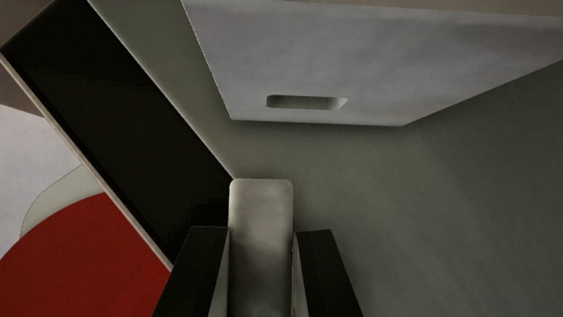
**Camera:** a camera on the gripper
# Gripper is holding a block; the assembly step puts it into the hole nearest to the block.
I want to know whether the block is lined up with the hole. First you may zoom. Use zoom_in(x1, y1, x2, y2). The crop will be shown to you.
zoom_in(80, 7, 390, 317)
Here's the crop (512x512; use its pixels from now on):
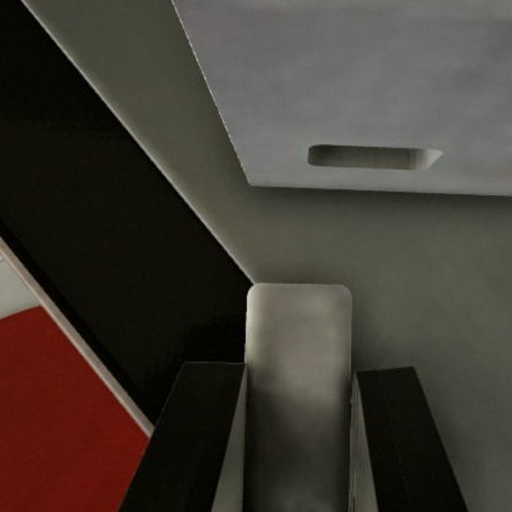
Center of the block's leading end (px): (300, 286)
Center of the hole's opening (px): (371, 158)
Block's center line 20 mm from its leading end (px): (295, 461)
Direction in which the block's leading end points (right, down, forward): [0.02, -0.99, 0.16]
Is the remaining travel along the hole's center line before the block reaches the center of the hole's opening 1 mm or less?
No
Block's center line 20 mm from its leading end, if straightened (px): (294, 458)
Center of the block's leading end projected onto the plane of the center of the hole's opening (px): (304, 155)
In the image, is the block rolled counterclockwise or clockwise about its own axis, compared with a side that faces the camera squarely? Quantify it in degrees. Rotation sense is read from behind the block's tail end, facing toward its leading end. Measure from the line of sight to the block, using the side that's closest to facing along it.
0°
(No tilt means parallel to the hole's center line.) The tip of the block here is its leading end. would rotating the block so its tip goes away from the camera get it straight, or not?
no
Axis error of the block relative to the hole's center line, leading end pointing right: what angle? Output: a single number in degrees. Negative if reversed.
-1
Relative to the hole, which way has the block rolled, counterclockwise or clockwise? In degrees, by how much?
Counterclockwise, 1°
